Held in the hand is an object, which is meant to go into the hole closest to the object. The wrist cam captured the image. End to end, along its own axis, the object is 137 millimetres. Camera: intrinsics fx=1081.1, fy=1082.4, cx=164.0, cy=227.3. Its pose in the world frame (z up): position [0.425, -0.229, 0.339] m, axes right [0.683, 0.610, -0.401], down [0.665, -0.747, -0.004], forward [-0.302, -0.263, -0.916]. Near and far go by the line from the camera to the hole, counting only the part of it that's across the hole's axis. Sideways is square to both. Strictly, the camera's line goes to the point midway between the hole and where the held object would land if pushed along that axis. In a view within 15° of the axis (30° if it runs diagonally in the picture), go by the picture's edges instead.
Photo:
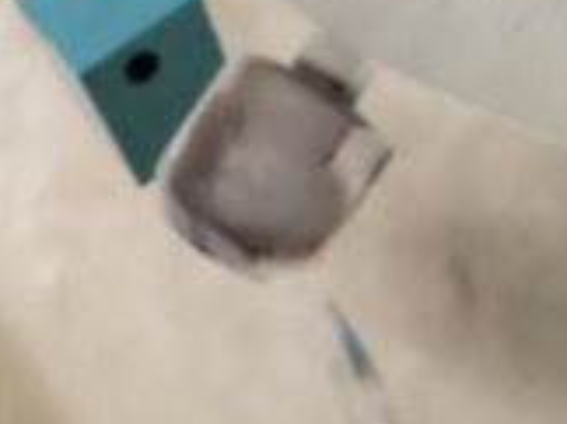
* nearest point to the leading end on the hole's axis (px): x=339, y=285
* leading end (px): x=324, y=305
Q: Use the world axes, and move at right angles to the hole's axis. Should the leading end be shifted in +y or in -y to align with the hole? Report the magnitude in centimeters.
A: +y, 0.52 cm
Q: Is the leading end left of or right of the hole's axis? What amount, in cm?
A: left, 0.48 cm
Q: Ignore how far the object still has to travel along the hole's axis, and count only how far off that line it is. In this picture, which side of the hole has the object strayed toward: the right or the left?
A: It has strayed toward the left.
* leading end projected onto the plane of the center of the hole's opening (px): x=131, y=85
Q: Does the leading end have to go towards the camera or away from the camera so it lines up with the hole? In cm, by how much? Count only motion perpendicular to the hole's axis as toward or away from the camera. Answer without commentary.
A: towards, 0.21 cm
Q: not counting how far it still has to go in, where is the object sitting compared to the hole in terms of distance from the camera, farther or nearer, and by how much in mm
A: farther, 2.1 mm
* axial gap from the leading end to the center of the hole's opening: 8.07 cm
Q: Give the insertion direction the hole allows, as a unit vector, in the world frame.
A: [-0.93, 0.00, -0.36]
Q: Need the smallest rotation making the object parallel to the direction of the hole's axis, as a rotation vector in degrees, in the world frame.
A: [-2, 24, 6]
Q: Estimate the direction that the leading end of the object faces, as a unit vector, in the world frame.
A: [-0.70, 0.10, -0.70]
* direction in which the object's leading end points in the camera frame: [-0.14, -0.54, 0.83]
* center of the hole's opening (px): x=142, y=67
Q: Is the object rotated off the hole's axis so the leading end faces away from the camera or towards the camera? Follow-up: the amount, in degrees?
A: away, 21.9°
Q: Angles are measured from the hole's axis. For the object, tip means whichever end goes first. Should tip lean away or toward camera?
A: toward
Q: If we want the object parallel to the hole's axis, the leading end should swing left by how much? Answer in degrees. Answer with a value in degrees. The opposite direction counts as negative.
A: 11.3
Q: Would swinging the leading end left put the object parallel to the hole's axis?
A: yes
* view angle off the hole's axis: 45.1°
